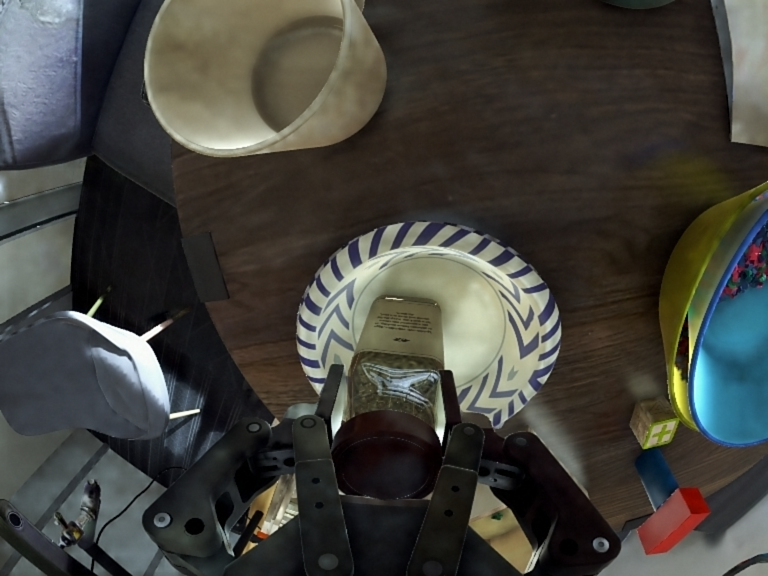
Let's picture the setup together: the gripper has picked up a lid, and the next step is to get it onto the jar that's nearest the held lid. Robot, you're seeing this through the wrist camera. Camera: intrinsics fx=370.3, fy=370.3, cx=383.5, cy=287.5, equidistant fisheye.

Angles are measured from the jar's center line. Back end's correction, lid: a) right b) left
b
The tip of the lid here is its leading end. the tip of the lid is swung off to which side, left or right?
left
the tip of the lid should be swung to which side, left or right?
right
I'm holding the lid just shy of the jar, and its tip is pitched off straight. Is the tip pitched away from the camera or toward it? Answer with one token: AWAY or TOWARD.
AWAY
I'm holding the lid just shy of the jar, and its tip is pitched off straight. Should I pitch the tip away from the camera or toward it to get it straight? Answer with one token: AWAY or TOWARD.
TOWARD
